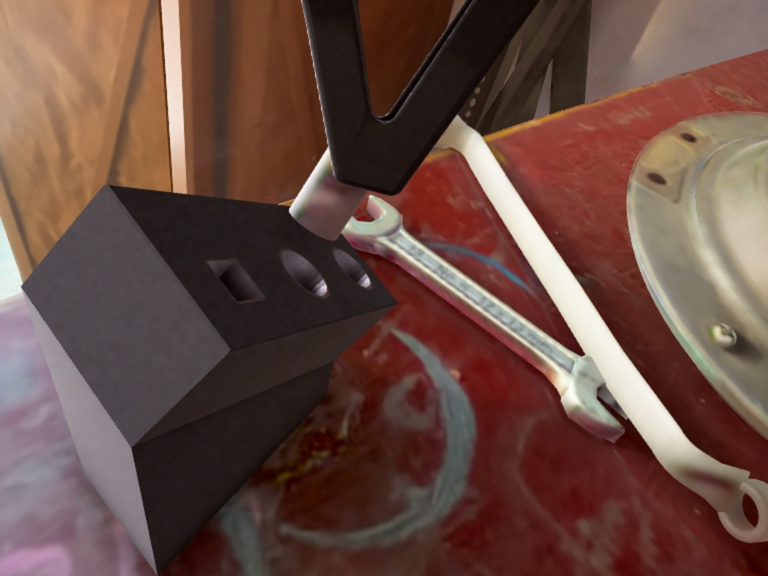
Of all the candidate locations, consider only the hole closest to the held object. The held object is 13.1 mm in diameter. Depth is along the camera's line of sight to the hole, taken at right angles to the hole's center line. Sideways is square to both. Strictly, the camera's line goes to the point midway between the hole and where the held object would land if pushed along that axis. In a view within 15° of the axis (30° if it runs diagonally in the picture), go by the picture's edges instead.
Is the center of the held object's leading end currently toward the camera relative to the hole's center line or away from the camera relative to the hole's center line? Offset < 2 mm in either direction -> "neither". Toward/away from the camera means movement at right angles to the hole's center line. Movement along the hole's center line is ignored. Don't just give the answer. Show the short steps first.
Leading end at (313, 224), hole at (305, 272)
Gap along the axis ≈ 8.5 mm
Pushed straight in, it lands at (289, 247)
Its miss has a component of 6.8 px away from the camera
Scale that way ≈ 1.55 px/mm
Offset = 6.8 / 1.55 = 4.4 mm
Answer: Away
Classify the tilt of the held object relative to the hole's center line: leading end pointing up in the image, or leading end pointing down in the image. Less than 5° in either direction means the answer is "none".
Down
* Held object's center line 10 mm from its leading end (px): (335, 189)
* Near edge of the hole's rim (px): (297, 281)
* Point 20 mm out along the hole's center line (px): (364, 215)
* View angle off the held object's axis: 74°
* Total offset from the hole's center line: 8.1 mm
